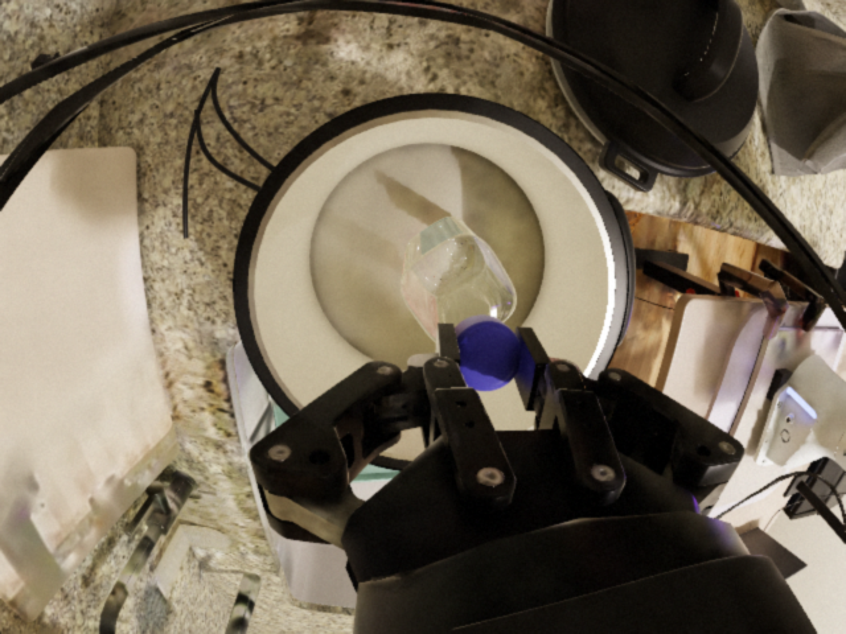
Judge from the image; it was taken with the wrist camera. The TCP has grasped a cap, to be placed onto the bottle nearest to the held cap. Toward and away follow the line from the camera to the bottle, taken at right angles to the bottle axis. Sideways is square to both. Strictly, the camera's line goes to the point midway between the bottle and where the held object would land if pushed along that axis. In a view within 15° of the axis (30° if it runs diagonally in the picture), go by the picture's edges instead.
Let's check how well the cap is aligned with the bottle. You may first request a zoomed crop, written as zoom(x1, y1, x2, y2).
zoom(420, 220, 570, 370)
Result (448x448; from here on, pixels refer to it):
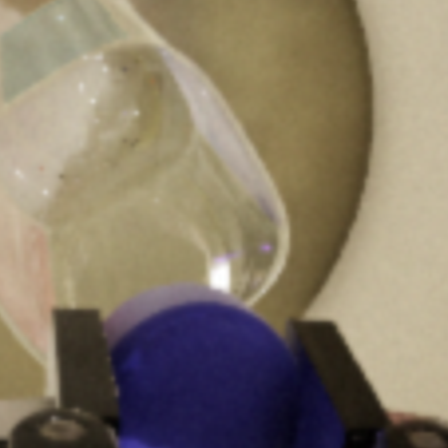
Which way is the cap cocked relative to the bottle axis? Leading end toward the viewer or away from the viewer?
away
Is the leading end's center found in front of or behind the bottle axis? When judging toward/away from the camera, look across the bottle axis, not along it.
behind
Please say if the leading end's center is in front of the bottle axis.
no
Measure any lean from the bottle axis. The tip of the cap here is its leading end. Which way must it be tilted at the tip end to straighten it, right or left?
right
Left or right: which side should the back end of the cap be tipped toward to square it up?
Left
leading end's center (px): [181, 383]
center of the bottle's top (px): [150, 307]
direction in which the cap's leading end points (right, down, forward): [-0.02, -0.15, 0.99]
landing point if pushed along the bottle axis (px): [167, 346]
